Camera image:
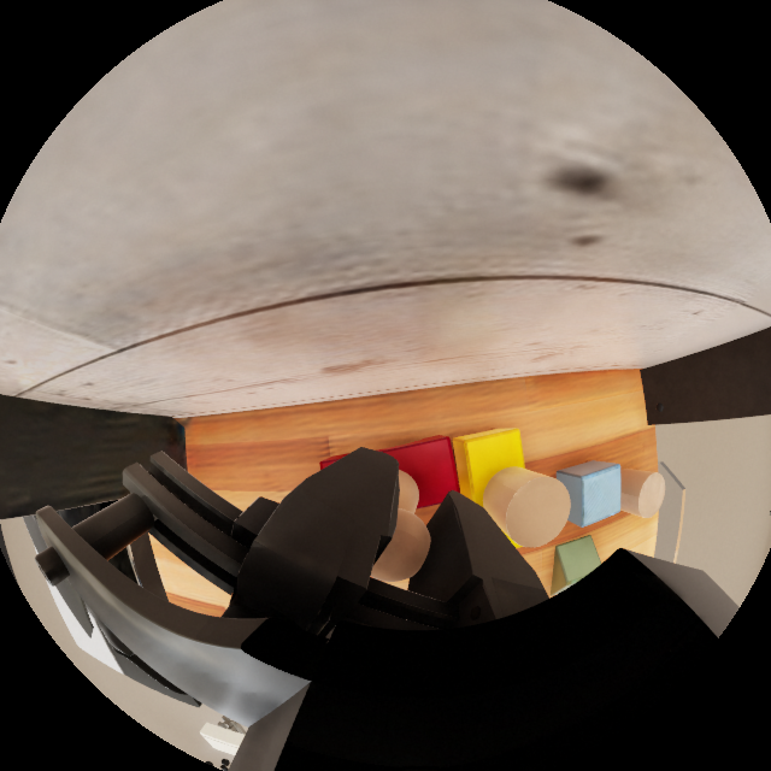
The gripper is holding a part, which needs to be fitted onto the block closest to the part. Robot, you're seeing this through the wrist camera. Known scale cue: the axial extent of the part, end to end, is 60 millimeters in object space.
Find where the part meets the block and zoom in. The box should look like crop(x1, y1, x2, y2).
crop(220, 390, 490, 660)
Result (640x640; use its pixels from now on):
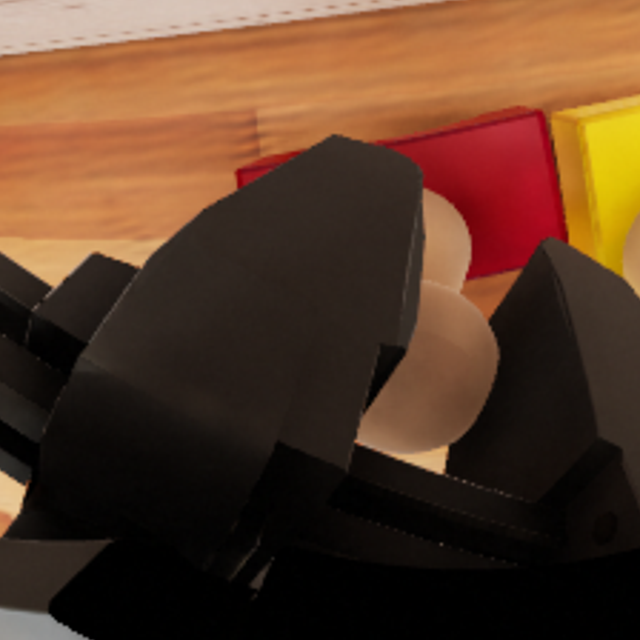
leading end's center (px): (403, 250)
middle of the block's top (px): (402, 219)
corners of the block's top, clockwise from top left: (232, 169), (544, 107), (573, 258), (265, 316)
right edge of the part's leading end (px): (470, 249)
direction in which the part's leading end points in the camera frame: [0.01, 0.12, 0.99]
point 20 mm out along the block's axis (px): (399, 242)
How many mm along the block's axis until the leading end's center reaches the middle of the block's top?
Hard to tell from nearly end-on: about 1 to 15 mm. A look from the side would settle it.
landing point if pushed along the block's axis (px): (403, 243)
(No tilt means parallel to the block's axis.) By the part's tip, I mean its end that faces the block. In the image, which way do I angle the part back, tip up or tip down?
Tip down
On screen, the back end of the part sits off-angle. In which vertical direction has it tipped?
Down
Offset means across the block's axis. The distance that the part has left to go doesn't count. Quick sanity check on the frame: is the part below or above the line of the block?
Below
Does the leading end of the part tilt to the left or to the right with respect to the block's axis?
left
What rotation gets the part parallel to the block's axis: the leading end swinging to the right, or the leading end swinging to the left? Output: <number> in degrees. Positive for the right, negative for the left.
2
